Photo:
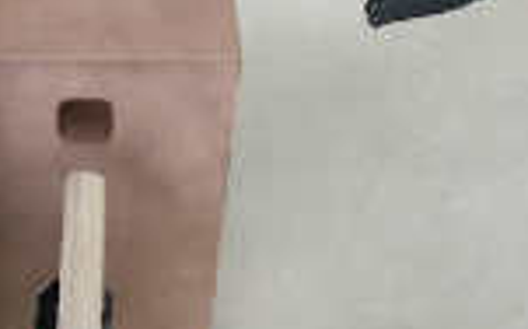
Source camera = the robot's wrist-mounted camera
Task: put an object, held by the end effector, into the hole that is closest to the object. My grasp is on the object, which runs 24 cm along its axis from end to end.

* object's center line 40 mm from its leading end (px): (79, 326)
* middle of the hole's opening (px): (85, 121)
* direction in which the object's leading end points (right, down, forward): [0.05, -0.64, 0.77]

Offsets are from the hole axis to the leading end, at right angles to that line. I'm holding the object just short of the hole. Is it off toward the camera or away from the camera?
It's off away from the camera.

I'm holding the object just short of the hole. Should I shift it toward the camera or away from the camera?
I should shift it toward the camera.
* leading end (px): (84, 186)
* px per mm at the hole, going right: 4.6
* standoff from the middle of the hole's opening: 18 mm

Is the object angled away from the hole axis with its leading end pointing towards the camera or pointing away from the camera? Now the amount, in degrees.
away, 6 degrees

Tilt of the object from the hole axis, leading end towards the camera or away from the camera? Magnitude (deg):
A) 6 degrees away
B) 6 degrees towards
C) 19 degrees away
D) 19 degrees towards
A
